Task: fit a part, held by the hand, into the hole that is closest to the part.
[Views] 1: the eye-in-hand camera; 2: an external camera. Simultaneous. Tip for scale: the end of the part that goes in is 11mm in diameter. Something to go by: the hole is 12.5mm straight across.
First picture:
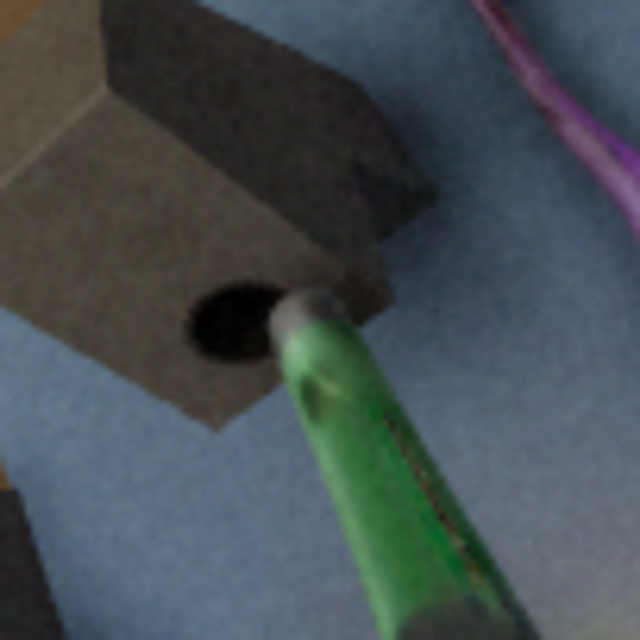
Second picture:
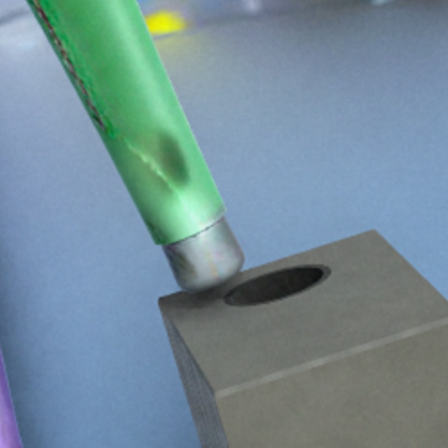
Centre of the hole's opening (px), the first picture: [242, 323]
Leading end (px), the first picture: [302, 313]
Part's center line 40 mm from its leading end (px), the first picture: [418, 552]
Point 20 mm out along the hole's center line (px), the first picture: [265, 443]
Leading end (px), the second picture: [216, 280]
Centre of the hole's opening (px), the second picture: [277, 285]
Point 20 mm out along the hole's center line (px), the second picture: [235, 141]
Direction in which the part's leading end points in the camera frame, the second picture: [0.42, 0.88, 0.21]
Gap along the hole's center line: 3 mm
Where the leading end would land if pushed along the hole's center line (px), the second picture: [221, 298]
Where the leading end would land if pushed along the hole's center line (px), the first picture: [299, 299]

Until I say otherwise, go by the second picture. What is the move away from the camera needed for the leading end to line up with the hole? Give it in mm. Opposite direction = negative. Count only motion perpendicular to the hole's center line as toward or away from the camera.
-2

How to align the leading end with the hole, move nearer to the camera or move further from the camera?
Nearer

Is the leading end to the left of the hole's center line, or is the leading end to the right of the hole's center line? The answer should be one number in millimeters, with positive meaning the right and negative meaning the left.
-7

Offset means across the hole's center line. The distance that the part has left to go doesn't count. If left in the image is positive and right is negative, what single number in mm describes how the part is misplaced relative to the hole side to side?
+7 mm

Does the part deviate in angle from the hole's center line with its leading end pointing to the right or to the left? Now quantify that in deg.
Right, 9°

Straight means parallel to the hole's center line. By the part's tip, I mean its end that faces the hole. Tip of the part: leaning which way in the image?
Right

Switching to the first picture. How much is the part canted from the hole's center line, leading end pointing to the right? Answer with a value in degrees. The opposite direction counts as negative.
-9

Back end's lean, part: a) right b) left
a
